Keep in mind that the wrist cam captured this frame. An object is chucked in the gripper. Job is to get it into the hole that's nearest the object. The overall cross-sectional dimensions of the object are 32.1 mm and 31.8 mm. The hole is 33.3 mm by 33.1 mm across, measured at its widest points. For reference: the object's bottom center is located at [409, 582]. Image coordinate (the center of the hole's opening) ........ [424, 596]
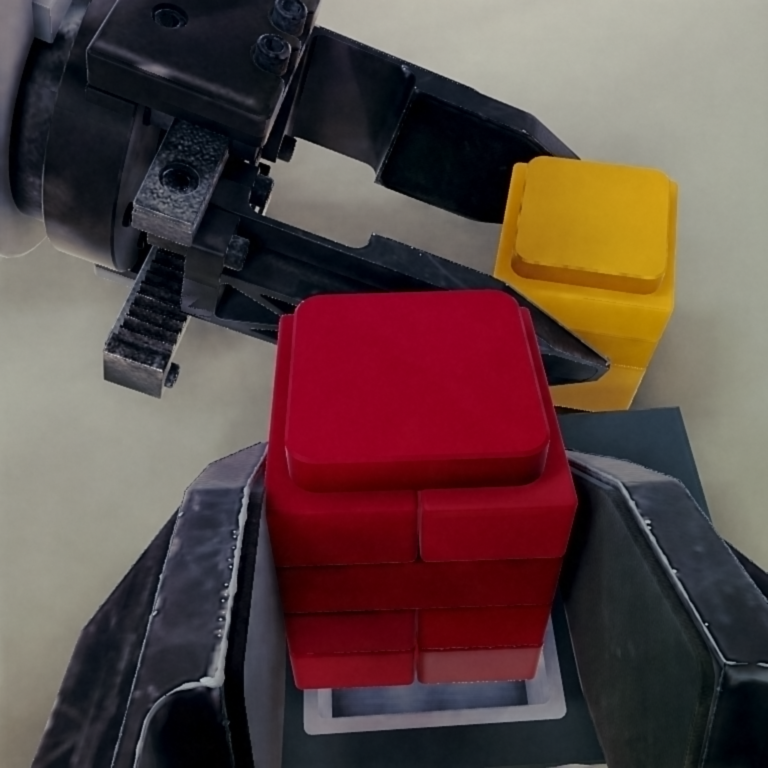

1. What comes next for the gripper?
Swing the object's top 15 degrees towards the camera, pivoting on its bottom. Move the object 2.3 mm right. Then guide it straight in.
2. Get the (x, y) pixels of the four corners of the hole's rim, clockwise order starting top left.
[315, 503], [517, 490], [550, 703], [318, 719]
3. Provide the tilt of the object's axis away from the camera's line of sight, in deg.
32 degrees
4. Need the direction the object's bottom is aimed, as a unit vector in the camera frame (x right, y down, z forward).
[0.01, 0.72, 0.69]
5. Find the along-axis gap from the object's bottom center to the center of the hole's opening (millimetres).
6.7 mm
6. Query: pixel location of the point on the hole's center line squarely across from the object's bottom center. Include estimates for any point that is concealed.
[425, 583]
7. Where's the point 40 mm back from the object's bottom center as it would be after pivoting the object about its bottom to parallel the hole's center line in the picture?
[405, 464]
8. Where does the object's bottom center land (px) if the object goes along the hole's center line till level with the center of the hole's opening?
[409, 595]
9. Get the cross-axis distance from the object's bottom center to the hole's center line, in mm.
2.3 mm
